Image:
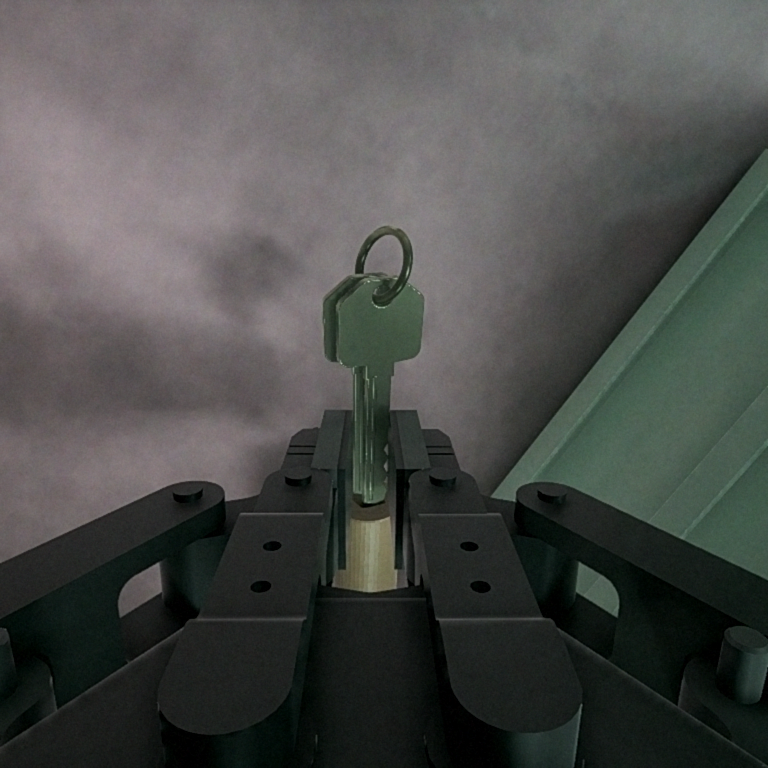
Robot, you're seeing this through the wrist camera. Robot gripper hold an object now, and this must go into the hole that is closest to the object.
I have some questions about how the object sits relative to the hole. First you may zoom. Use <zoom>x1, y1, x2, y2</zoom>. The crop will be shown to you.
<zoom>220, 360, 450, 590</zoom>
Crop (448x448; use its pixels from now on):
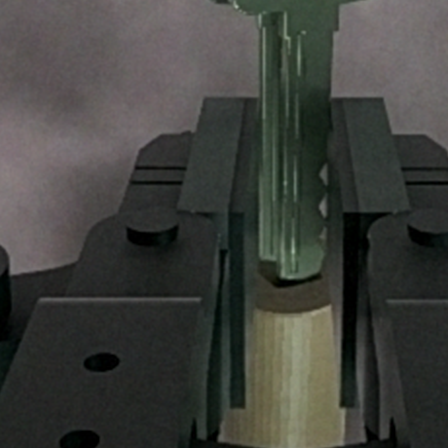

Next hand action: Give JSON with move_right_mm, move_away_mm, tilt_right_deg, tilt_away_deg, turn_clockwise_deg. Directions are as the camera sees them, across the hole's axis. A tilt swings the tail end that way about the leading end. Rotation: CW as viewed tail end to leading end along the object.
{"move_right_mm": -0.3, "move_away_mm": 8.4, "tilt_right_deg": 1, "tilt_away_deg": 1, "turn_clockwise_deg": 0}

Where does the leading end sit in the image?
[289, 267]

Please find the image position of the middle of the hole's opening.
[286, 270]

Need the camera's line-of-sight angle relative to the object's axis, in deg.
51.8

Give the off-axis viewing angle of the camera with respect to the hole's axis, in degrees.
52.4

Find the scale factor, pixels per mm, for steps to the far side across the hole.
4.4

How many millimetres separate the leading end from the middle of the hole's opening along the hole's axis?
6.9 mm

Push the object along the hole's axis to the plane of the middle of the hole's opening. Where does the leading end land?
[287, 308]

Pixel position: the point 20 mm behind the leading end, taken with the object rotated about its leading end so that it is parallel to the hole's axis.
[294, 139]
